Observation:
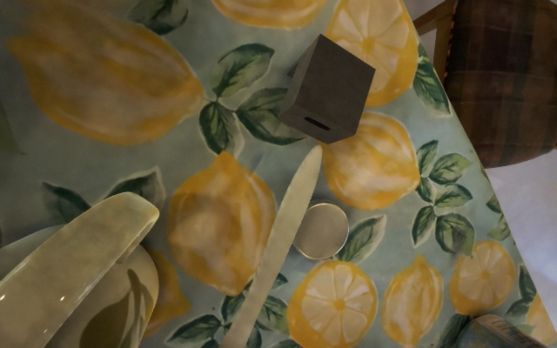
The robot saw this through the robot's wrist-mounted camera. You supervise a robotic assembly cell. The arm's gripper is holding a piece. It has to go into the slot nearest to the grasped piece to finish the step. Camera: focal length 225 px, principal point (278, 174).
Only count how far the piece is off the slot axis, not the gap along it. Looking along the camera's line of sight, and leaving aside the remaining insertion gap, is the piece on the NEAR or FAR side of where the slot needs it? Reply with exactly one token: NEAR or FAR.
FAR

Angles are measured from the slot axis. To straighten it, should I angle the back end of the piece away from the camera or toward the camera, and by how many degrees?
Toward the camera, 10.0 degrees

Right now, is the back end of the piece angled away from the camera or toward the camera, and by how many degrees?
Away from the camera, 10.0 degrees

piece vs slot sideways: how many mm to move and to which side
4 mm, left

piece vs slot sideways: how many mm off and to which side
4 mm, right

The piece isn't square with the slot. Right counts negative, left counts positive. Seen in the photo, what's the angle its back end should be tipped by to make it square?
-3.7°

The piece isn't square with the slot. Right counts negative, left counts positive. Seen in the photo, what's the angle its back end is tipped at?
3.7°

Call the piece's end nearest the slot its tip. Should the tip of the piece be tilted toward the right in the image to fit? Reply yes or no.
no
